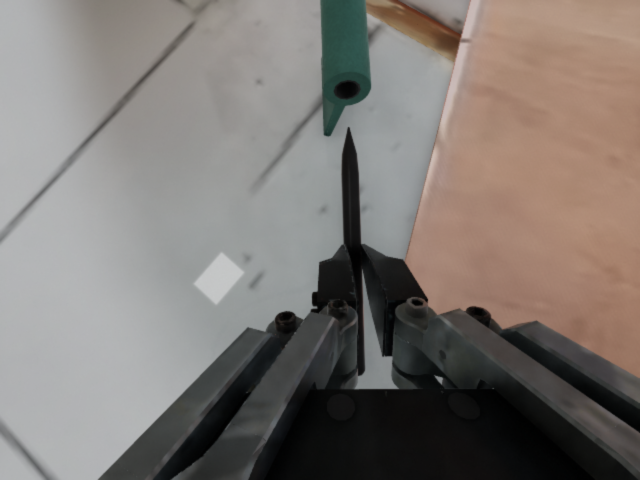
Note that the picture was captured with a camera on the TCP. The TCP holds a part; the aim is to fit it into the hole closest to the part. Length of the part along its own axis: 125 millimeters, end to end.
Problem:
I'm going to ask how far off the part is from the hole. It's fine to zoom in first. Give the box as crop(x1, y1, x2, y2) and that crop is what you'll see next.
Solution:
crop(240, 50, 420, 230)
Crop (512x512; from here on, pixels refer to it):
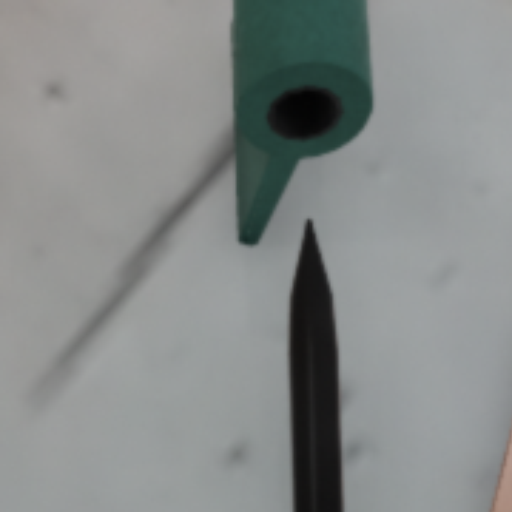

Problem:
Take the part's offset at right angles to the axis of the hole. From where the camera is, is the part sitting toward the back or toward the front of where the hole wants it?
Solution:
front

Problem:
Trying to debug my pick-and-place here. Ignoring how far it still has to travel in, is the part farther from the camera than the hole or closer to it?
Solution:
Closer

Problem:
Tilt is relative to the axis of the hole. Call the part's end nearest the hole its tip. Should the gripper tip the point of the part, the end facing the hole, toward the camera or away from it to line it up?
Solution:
Away from it

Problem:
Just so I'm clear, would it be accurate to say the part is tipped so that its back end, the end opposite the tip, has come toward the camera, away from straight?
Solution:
No

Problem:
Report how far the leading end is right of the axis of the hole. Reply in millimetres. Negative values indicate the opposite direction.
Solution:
-0.2

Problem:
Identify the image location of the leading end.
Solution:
(308, 220)

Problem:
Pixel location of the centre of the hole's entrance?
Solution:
(304, 114)

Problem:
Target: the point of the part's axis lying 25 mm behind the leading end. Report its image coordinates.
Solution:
(313, 358)

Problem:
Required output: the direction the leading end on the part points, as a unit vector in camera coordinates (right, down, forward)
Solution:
[-0.03, -1.00, 0.01]

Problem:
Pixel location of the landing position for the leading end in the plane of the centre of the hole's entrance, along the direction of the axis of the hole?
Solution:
(303, 108)

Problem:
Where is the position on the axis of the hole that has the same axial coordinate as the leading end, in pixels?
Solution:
(310, 225)

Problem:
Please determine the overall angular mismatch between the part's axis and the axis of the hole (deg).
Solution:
9
